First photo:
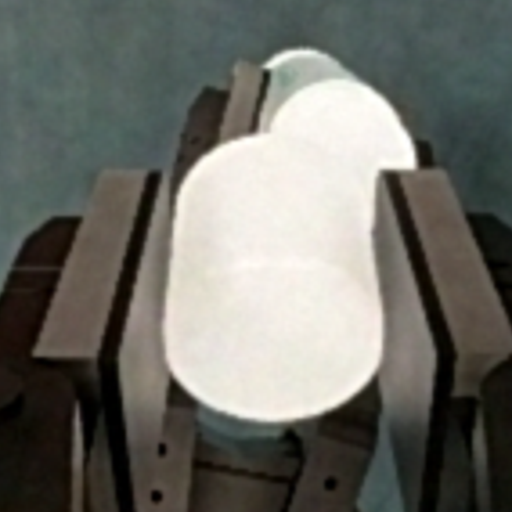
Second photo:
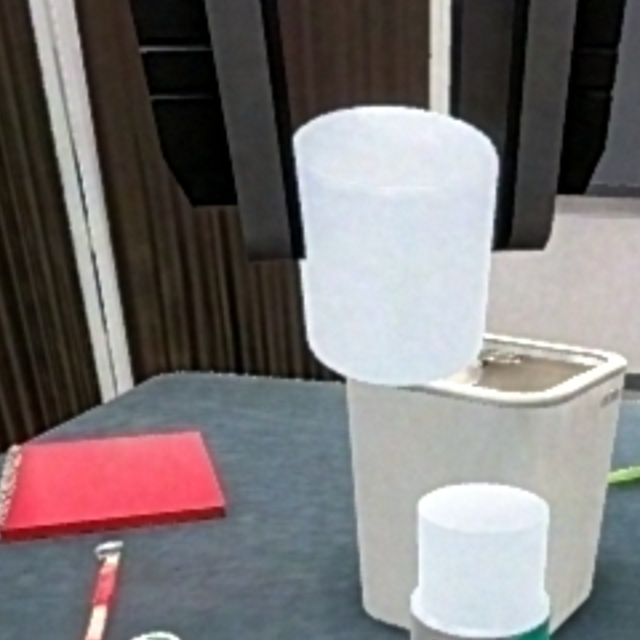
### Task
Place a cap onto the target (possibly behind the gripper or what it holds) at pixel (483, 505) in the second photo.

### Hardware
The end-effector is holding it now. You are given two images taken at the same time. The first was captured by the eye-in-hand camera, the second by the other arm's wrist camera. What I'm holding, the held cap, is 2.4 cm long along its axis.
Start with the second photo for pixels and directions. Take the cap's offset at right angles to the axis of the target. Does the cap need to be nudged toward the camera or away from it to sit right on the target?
Away from it
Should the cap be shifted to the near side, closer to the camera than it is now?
No
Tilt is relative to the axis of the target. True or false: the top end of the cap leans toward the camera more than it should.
True
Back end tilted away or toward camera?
toward
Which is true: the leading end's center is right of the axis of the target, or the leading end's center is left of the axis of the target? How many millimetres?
left, 12.8 mm
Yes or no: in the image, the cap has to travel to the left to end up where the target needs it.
No
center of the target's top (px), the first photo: x=349, y=169
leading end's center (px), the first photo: x=271, y=215
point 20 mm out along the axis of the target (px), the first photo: x=370, y=201
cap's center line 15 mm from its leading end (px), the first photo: x=272, y=293
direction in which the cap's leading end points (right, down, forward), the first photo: [-0.03, -0.60, 0.80]
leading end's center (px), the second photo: x=396, y=334
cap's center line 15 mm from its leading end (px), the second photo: x=395, y=223
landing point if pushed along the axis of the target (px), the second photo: x=399, y=511
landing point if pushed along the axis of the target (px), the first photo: x=261, y=172
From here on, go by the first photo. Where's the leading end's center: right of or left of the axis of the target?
left
